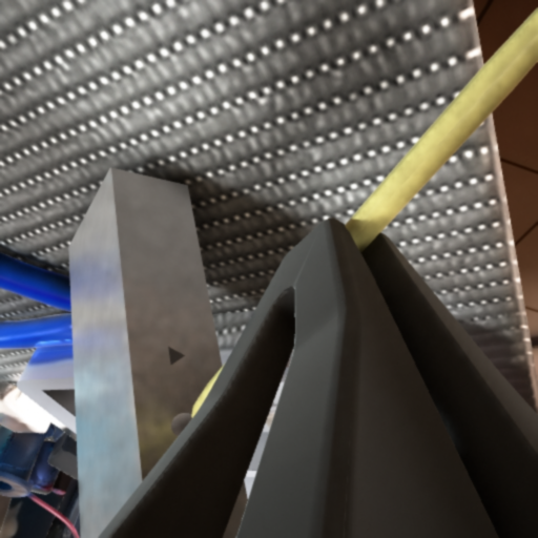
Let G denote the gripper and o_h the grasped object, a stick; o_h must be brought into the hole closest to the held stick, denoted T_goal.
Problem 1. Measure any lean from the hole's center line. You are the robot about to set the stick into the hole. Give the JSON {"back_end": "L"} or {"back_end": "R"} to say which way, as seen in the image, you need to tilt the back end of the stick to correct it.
{"back_end": "L"}
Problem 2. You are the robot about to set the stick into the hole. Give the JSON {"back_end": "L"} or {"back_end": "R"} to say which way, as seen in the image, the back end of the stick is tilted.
{"back_end": "R"}
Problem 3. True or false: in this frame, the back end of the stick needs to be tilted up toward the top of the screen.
False
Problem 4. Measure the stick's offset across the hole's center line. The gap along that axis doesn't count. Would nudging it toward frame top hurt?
Yes
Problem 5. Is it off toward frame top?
Yes
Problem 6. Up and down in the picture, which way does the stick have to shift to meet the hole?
Down
